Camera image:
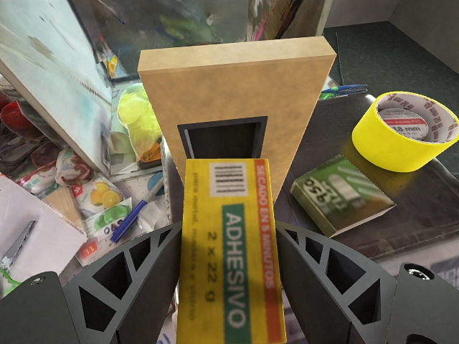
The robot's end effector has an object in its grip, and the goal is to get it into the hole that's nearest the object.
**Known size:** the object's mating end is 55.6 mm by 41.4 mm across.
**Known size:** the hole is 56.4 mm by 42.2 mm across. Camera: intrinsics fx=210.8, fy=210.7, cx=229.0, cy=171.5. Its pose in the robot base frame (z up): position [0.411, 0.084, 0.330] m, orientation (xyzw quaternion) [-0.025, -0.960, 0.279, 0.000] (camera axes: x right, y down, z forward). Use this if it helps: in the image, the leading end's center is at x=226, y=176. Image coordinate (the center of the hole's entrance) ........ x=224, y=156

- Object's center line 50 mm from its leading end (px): x=230, y=263
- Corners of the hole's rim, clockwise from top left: x=183, y=129, x=261, y=121, x=253, y=175, x=198, y=181
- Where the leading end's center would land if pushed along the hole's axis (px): x=224, y=158
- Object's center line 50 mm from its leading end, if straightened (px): x=238, y=261

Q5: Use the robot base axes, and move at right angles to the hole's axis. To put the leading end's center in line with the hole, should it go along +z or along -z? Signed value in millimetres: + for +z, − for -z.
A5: +2

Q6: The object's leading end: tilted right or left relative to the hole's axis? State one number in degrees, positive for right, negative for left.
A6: +5

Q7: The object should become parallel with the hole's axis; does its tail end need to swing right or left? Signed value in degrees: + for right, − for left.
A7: +5

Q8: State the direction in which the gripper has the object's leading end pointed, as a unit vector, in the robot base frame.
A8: [-0.01, -0.98, 0.18]

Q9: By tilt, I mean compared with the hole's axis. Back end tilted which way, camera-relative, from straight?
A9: Away from the camera.

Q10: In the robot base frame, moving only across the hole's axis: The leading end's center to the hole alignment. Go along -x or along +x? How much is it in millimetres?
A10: -x, 1 mm

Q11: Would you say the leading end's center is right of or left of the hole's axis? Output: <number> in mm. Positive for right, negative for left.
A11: -1

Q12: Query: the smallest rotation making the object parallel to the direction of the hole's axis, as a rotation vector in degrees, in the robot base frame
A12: [10, 1, 5]
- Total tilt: 12°
